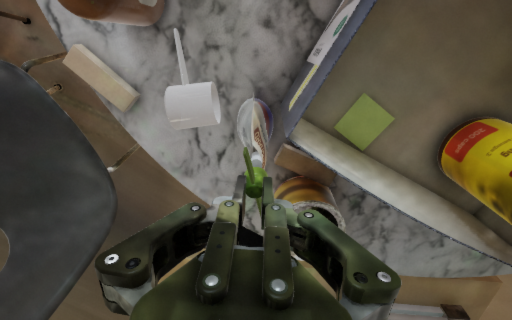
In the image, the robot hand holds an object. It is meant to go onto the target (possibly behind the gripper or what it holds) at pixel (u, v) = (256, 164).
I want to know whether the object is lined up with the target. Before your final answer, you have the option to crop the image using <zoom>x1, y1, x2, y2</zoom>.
<zoom>200, 130, 300, 230</zoom>
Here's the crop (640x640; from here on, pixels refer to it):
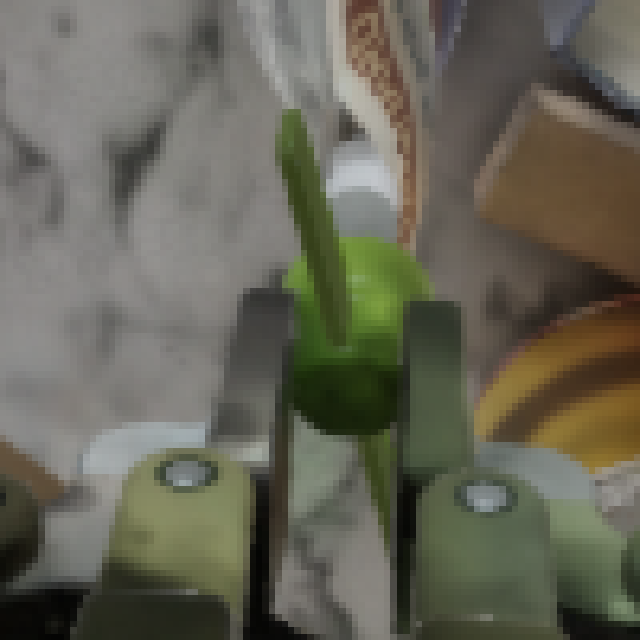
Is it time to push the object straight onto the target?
No. Swing the object's back end 11° toward the camera, pivoting on its leading end. Move the object 5 mm toward the camera. Then push it straight on.
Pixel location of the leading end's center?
(359, 284)
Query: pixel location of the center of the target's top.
(359, 223)
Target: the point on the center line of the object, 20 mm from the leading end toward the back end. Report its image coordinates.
(351, 397)
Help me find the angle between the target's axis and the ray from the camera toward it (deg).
26°
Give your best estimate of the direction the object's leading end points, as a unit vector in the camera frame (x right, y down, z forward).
[0.04, -0.58, 0.82]
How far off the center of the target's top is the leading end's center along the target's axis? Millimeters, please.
8 mm
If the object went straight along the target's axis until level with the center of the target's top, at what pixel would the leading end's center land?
(360, 256)
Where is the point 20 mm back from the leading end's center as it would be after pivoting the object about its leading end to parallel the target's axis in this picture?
(353, 370)
